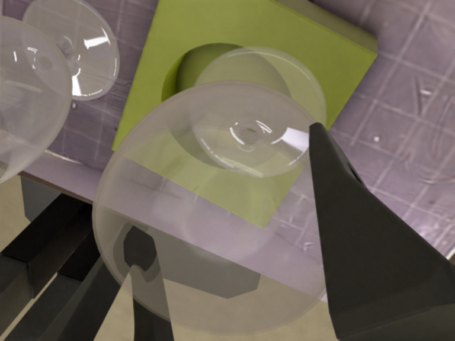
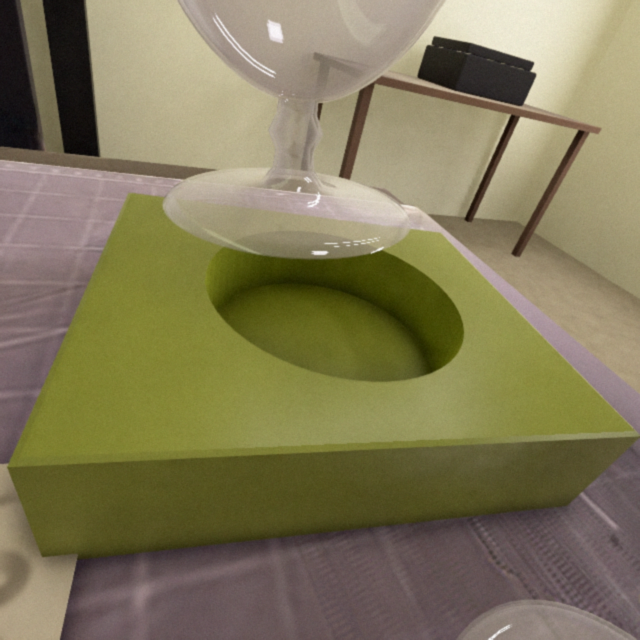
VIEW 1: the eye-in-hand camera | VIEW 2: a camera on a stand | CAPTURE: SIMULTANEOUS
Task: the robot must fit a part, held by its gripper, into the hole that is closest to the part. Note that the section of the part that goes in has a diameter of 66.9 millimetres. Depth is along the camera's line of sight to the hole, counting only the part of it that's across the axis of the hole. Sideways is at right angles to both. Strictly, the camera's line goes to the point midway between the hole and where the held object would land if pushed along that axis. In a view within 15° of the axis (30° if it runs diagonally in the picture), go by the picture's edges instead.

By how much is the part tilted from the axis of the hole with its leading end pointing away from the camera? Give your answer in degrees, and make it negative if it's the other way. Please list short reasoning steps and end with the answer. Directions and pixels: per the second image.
Leading end at (290, 207)
30 mm back along its center line: (298, 83)
If it were straight, that would be at (312, 86)
The difference has a component of 0.3 px away from the camera
At about 0.61 px/mm, that's 0.3 / 0.61 = 0.5 mm
Its tail end leans asin(0.5 / 30) = 1° that way, so its leading end points towards the camera
Answer: -1

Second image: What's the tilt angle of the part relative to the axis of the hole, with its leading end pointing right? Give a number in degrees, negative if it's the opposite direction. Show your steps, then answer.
Leading end at (290, 207)
30 mm back along its center line: (298, 83)
If it were straight, that would be at (312, 86)
The difference has a component of 14.7 px left
At about 4.25 px/mm, that's 14.7 / 4.25 = 3.5 mm
Its tail end leans asin(3.5 / 30) = 7° that way, so its leading end points right
Answer: 7

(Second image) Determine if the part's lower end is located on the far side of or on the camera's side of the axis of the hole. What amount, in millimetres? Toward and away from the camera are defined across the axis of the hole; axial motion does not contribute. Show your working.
The second image: leading end at (290, 207), hole at (338, 288)
The first image: leading end at (256, 115), hole at (225, 110)
Let g be the gap along the axis, d the offset away from the second image's camera, and s the offset to the right in the second image
s ≈ -18.2 mm
In the second image it looks 18.1 mm out along the axis: 0.87 g + 0.49 d + 0.05 s = 18.1
In the first image it looks 13.8 mm across the axis (right is positive): 0.99 d - 0.17 s = 13.8
Solving: g = 15.8 mm, d = 10.8 mm
Answer: 10.8 mm to the far side
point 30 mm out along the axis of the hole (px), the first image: (208, 136)
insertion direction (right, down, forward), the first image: [0.26, -0.50, 0.82]
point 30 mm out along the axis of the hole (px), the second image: (368, 183)
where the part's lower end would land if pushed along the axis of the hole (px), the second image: (281, 256)
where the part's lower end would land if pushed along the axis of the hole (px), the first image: (262, 103)
